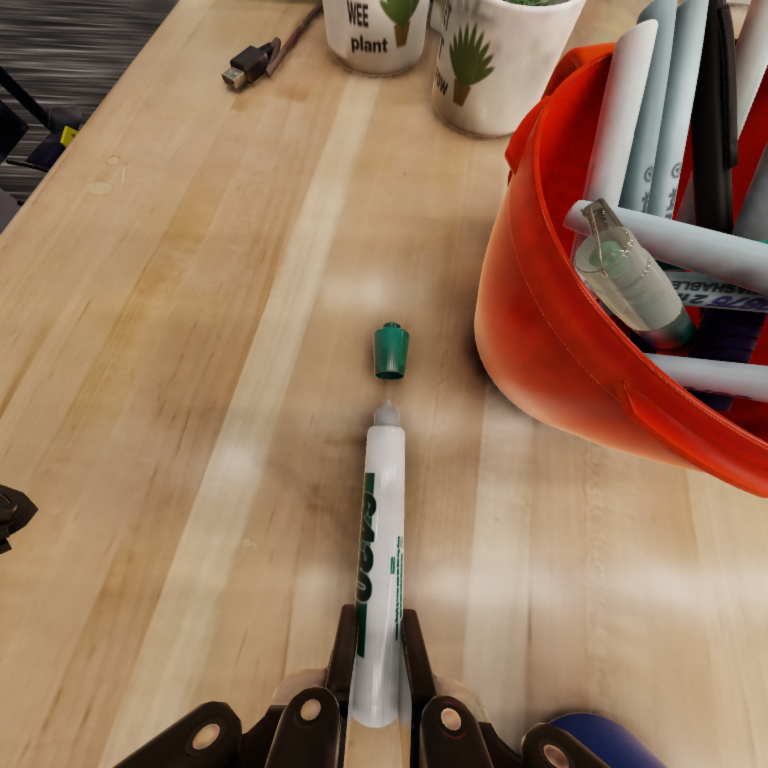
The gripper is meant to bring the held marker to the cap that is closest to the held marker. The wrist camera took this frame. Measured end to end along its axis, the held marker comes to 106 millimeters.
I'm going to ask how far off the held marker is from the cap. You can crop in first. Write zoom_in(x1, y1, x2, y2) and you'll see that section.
zoom_in(320, 340, 490, 510)
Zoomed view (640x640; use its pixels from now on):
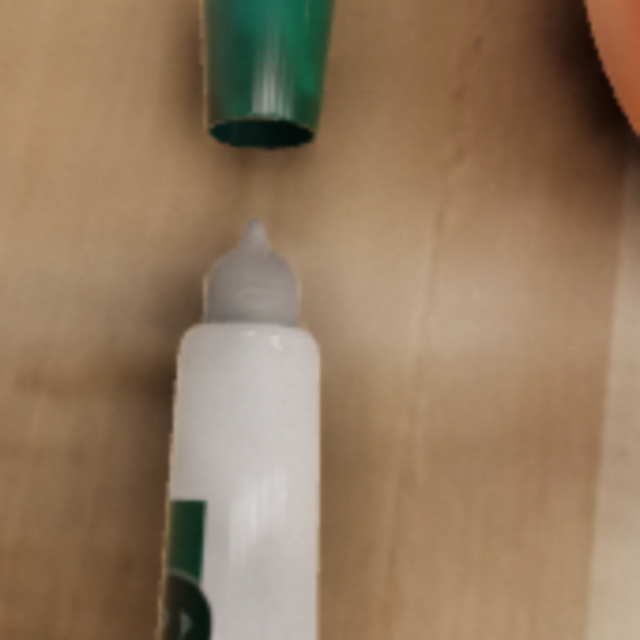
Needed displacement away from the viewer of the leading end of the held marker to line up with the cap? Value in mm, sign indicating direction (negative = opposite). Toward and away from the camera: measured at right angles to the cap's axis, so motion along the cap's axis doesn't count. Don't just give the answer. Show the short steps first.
Leading end at (254, 219), cap at (262, 134)
Gap along the axis ≈ 11.6 mm
Pushed straight in, it lands at (258, 134)
Its miss has a component of 0.0 px toward the viewer
Scale that way ≈ 2.14 px/mm
Offset = 0.0 / 2.14 = 0.0 mm
Answer: 0.0
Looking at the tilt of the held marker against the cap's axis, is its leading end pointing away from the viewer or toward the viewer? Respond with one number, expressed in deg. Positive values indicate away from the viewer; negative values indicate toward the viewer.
7
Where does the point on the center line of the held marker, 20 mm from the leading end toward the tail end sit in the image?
(248, 375)
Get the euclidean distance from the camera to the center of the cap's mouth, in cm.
12.0 cm
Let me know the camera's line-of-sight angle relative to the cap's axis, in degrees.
73
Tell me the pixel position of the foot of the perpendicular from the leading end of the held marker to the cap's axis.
(258, 220)
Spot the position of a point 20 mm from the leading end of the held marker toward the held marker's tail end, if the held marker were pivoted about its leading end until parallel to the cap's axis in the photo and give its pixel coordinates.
(247, 377)
